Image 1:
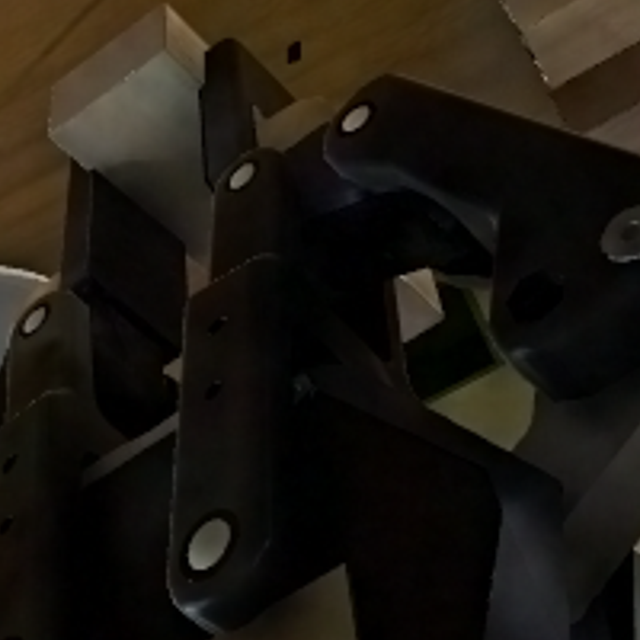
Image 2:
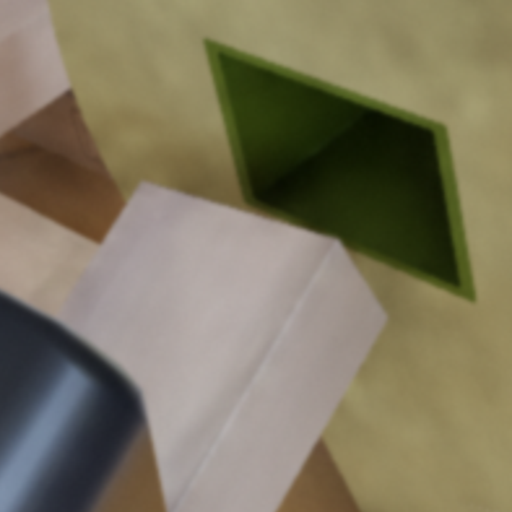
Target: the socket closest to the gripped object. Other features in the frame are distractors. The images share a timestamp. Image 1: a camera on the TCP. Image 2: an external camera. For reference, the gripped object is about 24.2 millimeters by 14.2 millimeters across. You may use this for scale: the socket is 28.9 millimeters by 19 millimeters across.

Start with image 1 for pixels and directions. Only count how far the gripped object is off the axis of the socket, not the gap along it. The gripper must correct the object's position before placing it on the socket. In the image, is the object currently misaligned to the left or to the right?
To the left
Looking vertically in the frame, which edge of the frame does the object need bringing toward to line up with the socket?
The bottom edge
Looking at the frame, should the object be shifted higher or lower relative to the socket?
Lower
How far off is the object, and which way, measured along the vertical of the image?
2 mm toward the top
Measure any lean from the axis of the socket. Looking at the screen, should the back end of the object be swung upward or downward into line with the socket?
downward
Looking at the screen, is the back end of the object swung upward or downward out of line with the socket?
upward
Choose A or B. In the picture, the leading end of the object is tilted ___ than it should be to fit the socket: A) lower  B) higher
A
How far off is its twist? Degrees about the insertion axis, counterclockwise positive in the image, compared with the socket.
-1.7
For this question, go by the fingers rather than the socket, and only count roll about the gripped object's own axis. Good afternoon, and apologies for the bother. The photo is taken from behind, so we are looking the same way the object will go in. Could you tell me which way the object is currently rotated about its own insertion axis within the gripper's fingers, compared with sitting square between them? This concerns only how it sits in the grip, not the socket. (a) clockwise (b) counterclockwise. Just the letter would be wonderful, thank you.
a
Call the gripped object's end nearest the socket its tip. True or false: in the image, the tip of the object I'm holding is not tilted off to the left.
True
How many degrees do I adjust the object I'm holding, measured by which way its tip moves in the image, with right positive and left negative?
-13.3°
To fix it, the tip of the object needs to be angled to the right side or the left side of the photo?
It needs to be angled to the left side.
